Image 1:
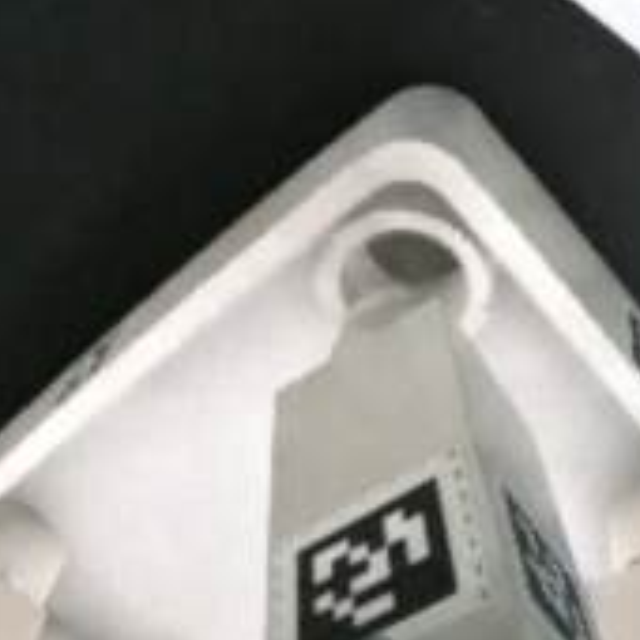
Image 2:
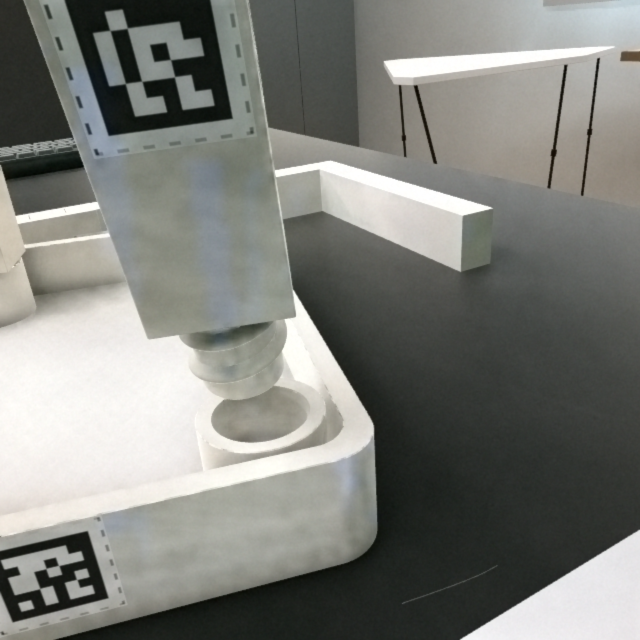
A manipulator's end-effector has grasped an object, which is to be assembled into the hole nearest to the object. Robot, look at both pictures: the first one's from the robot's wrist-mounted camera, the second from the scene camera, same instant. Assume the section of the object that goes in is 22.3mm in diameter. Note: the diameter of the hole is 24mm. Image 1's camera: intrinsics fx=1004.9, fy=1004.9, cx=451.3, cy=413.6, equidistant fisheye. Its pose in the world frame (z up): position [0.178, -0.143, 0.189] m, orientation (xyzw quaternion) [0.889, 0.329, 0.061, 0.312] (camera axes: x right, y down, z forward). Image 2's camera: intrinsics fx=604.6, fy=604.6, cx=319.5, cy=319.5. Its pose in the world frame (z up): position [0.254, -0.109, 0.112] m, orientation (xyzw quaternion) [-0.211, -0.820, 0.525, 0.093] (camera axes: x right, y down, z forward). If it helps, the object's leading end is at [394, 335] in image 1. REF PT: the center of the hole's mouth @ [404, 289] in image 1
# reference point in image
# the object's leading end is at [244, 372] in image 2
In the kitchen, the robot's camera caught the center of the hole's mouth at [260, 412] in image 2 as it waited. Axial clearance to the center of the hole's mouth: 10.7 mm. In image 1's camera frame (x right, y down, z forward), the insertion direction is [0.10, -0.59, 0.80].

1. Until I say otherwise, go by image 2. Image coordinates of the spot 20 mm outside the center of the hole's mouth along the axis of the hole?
[250, 341]

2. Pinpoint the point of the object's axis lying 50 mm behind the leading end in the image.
[198, 184]

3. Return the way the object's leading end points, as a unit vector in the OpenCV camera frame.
[0.10, 0.78, 0.62]

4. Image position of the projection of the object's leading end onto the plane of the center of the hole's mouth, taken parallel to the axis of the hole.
[249, 408]

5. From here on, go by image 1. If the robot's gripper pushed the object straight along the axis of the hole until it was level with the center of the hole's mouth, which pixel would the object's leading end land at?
[402, 304]

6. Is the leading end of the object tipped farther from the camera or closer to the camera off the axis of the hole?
farther

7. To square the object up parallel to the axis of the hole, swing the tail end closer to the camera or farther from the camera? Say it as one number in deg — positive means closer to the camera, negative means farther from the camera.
-7

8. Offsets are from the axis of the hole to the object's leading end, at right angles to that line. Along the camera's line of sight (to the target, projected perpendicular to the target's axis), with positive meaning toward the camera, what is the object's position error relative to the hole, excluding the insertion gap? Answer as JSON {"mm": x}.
{"mm": -3.5}

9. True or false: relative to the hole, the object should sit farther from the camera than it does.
False

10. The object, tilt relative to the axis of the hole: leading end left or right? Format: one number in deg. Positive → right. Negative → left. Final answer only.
-11

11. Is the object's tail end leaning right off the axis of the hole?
yes
